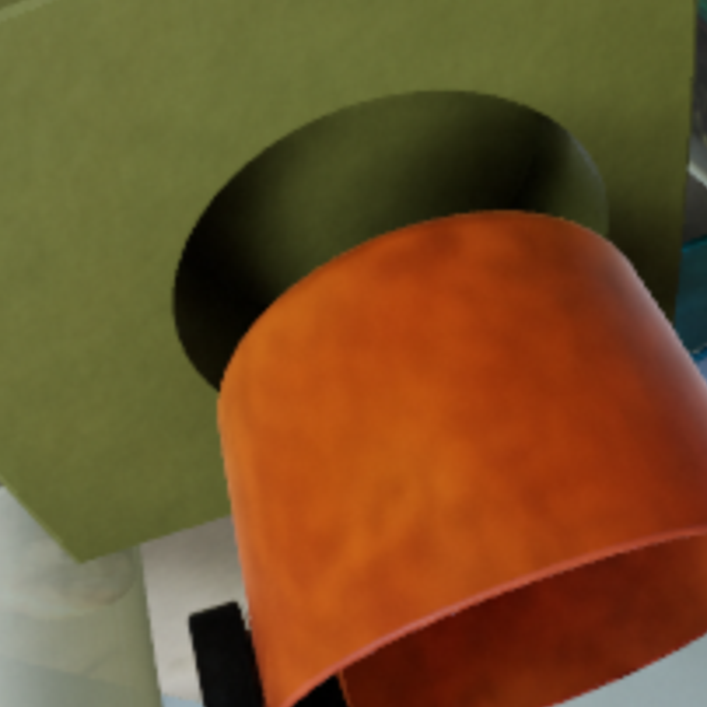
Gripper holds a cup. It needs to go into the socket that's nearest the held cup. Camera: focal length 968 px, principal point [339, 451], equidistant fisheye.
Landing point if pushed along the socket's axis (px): [404, 296]
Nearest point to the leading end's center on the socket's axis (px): [421, 334]
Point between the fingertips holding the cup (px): [263, 630]
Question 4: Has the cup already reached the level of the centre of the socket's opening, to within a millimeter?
No
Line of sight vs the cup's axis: 58.0°
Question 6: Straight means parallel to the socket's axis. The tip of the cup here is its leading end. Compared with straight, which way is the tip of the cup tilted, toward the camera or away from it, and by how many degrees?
Toward the camera, 6.5°
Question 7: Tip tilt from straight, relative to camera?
6.5° toward the camera.
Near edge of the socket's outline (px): [328, 113]
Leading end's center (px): [426, 349]
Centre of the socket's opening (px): [400, 282]
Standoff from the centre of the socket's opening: 1.1 cm
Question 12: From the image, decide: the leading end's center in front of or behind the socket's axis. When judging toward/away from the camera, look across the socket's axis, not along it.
Behind
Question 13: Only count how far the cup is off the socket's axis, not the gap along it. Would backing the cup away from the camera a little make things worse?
Yes
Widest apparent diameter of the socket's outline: 451 px
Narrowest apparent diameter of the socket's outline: 311 px
